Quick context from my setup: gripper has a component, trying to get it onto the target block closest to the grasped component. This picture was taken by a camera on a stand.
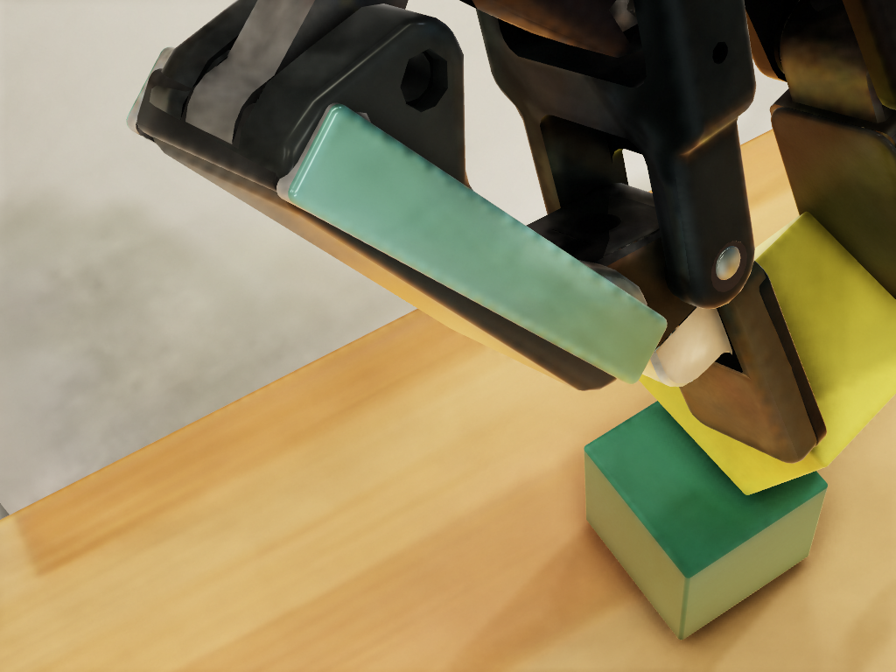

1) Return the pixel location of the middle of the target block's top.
(704, 464)
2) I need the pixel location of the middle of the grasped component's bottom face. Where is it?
(742, 376)
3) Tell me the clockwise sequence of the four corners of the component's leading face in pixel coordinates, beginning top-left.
(625, 368), (738, 259), (854, 383), (745, 497)
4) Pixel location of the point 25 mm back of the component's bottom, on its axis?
(808, 339)
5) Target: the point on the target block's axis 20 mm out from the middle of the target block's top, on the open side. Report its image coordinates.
(710, 406)
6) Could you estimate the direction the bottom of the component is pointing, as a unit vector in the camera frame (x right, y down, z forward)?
[-0.21, 0.25, 0.95]
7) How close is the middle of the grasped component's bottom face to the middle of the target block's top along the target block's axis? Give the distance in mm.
7.5 mm
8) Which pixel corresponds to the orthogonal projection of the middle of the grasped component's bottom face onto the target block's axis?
(706, 443)
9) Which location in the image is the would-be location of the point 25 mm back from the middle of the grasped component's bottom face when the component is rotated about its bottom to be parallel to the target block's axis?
(754, 293)
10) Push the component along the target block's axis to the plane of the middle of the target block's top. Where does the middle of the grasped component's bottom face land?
(738, 398)
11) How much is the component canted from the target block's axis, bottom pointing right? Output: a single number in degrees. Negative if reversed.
-21
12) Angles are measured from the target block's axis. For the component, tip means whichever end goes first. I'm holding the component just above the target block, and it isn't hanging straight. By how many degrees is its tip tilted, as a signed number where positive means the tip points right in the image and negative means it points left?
-21°
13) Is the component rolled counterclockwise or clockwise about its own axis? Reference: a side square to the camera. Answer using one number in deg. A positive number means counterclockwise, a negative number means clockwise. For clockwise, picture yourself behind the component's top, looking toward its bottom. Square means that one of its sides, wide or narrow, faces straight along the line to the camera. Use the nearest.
14
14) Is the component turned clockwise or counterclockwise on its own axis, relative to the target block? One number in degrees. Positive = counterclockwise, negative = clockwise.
13
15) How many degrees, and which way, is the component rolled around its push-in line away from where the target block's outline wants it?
13° counterclockwise.
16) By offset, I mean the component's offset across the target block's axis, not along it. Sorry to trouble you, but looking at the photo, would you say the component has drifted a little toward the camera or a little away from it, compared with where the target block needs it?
away
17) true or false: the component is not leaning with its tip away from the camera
false
